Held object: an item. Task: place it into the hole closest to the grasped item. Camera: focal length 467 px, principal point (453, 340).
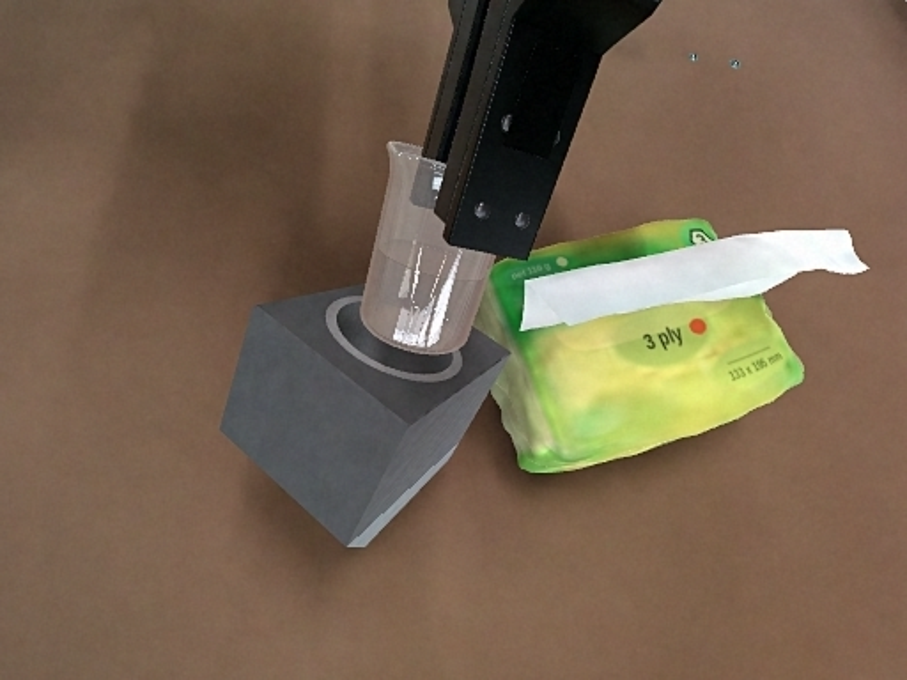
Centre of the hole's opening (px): (396, 335)
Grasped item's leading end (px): (412, 331)
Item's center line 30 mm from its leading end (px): (438, 237)
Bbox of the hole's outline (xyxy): [336, 301, 452, 374]
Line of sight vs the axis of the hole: 62 deg
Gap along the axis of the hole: 3.6 mm
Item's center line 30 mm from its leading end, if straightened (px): (452, 244)
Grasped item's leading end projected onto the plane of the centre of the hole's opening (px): (408, 340)

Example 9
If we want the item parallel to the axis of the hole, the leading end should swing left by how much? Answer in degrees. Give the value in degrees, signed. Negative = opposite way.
+8

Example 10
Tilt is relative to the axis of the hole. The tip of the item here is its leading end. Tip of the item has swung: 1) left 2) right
2

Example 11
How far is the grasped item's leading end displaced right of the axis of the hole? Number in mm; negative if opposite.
+3.9

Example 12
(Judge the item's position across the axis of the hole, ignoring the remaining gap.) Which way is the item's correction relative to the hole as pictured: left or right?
Left

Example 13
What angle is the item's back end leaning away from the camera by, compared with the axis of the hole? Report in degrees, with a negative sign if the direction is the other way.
+2

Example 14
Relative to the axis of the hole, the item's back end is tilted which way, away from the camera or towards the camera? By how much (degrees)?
Away, 2 deg
